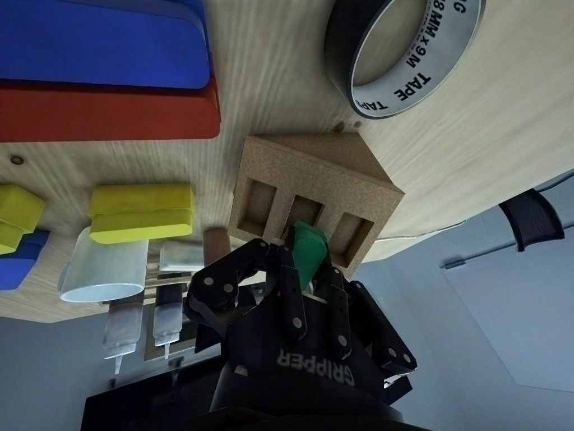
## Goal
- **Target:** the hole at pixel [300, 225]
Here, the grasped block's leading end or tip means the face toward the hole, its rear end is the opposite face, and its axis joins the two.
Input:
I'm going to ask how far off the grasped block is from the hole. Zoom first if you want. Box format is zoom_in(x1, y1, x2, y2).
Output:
zoom_in(220, 180, 360, 320)
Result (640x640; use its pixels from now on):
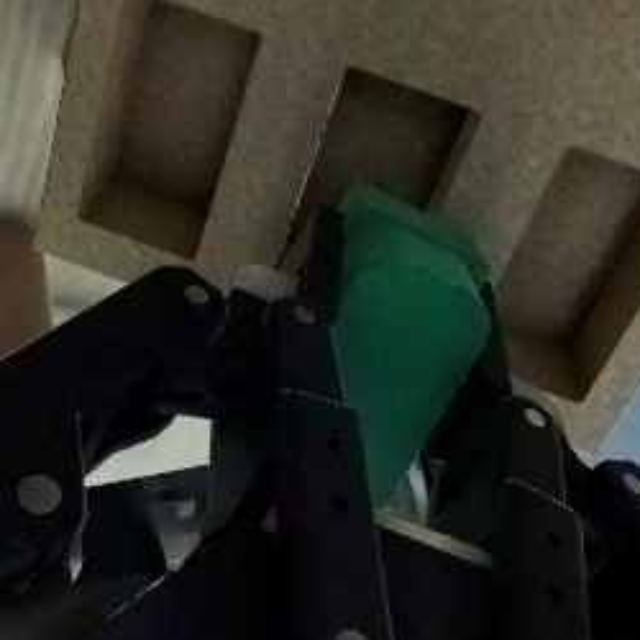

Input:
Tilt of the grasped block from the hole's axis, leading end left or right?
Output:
left

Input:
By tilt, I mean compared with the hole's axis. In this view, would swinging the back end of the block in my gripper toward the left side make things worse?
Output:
No

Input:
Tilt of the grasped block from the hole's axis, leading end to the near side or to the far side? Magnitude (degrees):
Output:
far side, 13°

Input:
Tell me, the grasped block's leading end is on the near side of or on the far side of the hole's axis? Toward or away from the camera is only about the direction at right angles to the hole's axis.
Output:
far side

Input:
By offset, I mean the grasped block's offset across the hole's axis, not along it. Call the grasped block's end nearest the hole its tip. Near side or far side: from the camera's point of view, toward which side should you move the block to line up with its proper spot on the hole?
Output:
Near side

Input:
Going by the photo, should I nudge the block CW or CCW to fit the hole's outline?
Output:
Nudge it 9° CCW.

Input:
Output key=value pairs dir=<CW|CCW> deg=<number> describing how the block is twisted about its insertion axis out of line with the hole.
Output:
dir=CW deg=9
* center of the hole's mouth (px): [367, 207]
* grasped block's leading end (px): [350, 323]
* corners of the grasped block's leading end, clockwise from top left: [354, 176], [476, 238], [346, 457], [229, 404]
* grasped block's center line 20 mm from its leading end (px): [356, 363]
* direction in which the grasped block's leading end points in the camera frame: [-0.02, -0.24, 0.97]
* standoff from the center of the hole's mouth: 14 mm
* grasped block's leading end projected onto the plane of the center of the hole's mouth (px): [357, 289]
